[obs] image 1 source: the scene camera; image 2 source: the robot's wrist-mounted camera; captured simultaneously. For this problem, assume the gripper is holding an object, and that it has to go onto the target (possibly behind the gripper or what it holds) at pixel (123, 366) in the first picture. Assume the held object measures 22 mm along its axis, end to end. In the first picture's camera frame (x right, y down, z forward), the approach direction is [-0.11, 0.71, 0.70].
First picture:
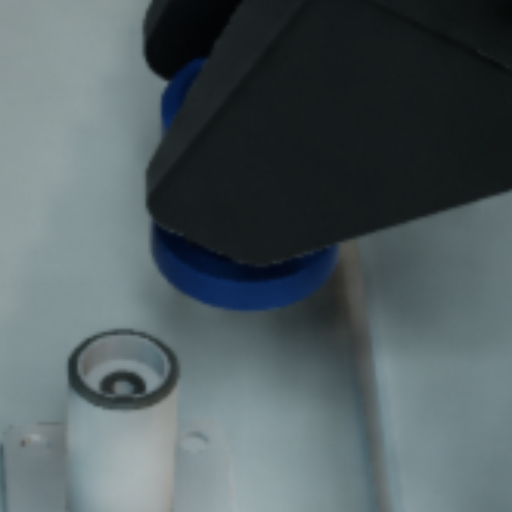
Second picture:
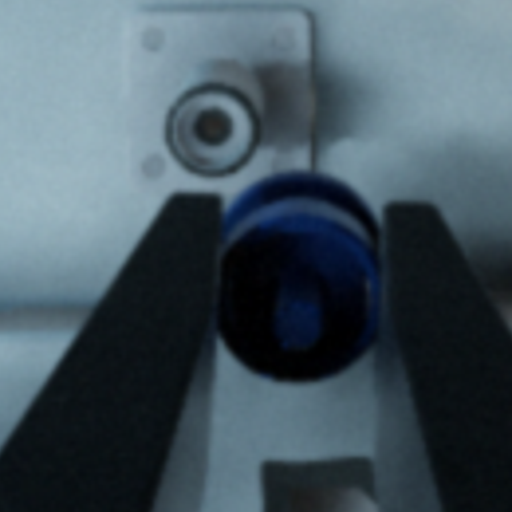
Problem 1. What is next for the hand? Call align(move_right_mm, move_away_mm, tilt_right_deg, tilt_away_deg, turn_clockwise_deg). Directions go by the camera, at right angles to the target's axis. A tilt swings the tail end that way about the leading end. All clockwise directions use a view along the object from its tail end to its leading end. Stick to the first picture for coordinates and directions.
align(-8.7, -8.4, 0, 0, 0)
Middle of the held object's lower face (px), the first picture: (244, 249)
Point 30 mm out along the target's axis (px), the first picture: (132, 68)
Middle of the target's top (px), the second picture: (212, 131)
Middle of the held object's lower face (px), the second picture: (298, 251)
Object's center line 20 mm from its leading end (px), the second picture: (299, 320)
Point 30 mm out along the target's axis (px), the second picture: (192, 212)
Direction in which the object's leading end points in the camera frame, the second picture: [-0.06, -0.07, 1.00]
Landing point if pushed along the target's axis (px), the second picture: (298, 238)
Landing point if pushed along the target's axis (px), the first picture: (241, 293)
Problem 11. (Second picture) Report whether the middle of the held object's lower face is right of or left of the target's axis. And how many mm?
Right, 7 mm
